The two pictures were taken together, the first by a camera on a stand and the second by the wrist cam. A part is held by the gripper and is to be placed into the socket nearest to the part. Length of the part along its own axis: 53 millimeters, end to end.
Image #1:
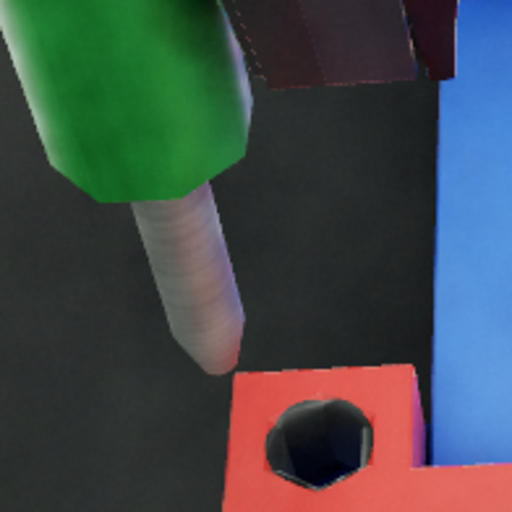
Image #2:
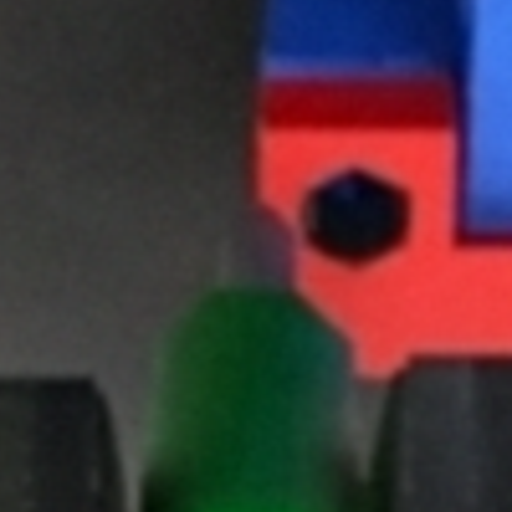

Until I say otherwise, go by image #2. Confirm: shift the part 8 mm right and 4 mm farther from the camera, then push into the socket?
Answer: Not yet. Tilt the part's tail end 4° farther from the camera, pivoting on its leading end. Then make that move, and push it straight in.
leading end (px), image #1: [219, 364]
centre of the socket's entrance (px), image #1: [319, 440]
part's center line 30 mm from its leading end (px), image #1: [135, 73]
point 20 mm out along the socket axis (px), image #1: [278, 287]
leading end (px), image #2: [261, 216]
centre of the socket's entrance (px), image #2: [355, 216]
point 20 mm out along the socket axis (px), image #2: [358, 351]
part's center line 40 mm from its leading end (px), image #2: [251, 494]
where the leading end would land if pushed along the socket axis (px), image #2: [263, 176]
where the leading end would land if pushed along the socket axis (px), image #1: [235, 409]
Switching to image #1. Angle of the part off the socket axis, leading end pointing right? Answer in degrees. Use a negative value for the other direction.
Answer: -2
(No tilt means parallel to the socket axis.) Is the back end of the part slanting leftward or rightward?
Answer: It slants rightward.
